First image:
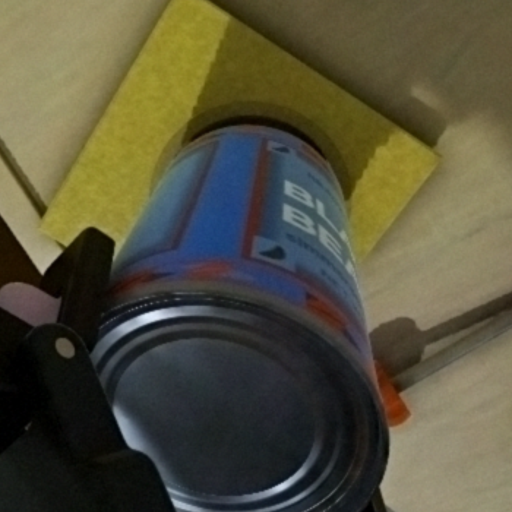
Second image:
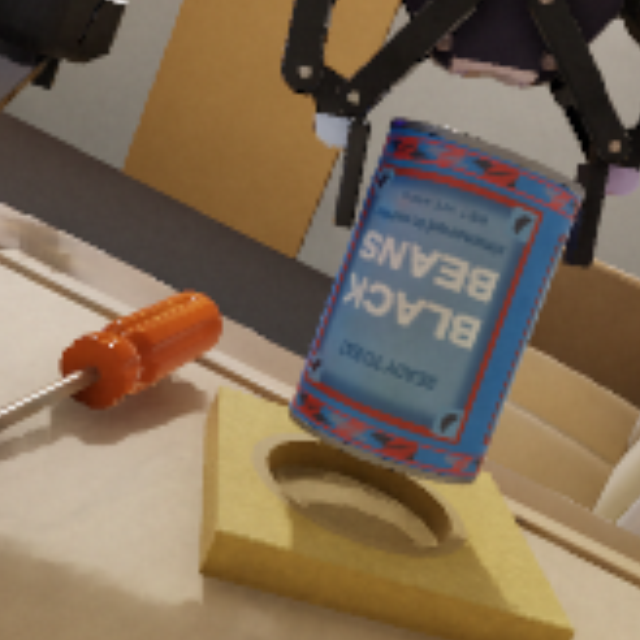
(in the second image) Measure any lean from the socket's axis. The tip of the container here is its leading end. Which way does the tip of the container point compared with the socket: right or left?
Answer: Right
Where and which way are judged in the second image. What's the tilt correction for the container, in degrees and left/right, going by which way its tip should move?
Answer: 4° left
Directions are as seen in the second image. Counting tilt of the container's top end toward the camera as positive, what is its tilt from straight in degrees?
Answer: -9°
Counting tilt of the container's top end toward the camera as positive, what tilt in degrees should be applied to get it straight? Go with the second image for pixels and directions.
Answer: 9°
